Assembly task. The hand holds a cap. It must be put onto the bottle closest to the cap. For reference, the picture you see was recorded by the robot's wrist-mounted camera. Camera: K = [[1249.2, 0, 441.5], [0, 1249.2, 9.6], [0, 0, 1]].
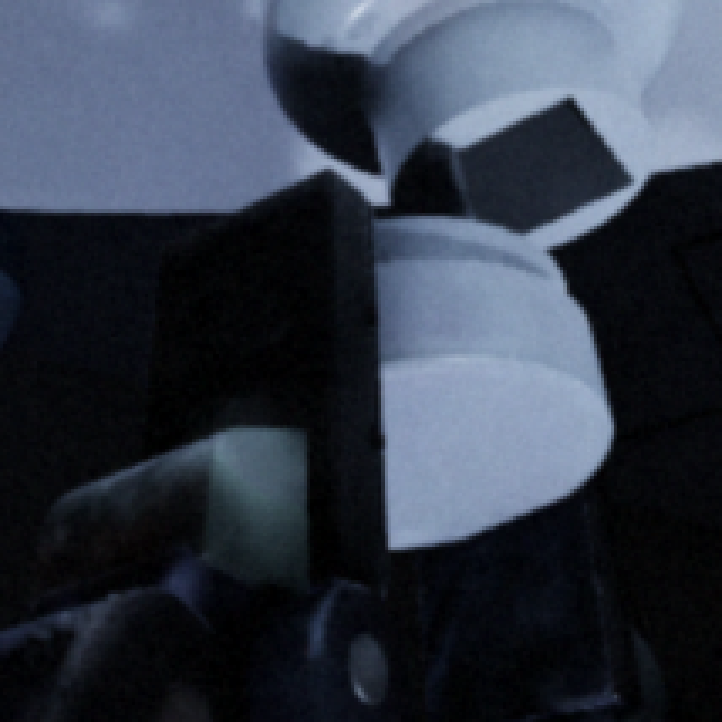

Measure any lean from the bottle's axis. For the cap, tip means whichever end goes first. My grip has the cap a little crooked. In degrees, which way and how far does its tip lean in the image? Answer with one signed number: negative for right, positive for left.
-4°

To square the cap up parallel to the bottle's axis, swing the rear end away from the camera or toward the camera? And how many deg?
away, 2 degrees

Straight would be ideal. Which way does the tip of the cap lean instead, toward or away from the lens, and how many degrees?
Away from the lens, 2°
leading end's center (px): (399, 319)
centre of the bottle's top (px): (524, 179)
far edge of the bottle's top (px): (537, 252)
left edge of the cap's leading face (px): (233, 352)
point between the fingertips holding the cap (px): (394, 301)
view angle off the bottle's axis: 56 degrees
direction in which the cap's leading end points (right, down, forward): [-0.13, -0.70, 0.71]
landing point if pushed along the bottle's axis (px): (375, 207)
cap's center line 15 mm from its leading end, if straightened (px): (426, 451)
